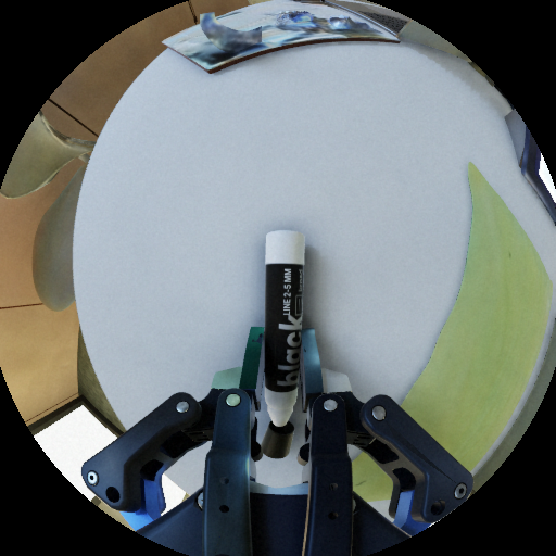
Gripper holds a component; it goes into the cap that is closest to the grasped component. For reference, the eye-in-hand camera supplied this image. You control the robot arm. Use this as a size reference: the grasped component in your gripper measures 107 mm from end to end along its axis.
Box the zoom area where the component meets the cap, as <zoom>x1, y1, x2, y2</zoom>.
<zoom>240, 360, 350, 470</zoom>
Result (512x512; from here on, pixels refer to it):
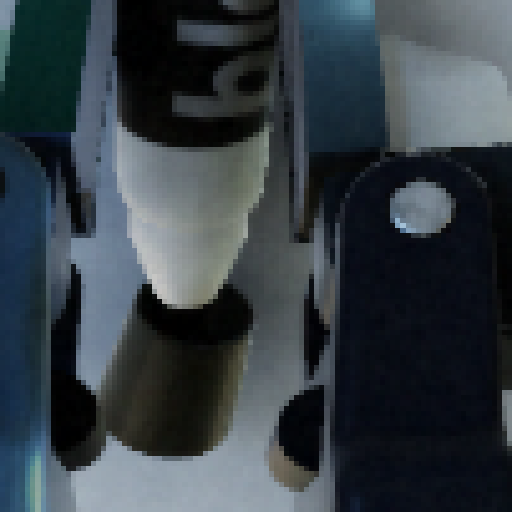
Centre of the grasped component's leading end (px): x=185, y=288
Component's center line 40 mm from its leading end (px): x=195, y=23
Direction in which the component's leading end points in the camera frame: [-0.02, 1.00, -0.01]
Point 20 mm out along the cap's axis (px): x=227, y=194
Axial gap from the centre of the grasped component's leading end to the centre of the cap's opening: 0.0036 m
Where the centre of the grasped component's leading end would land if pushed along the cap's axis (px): x=180, y=307
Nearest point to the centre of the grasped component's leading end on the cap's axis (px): x=200, y=289
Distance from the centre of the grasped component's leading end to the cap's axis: 0.0019 m
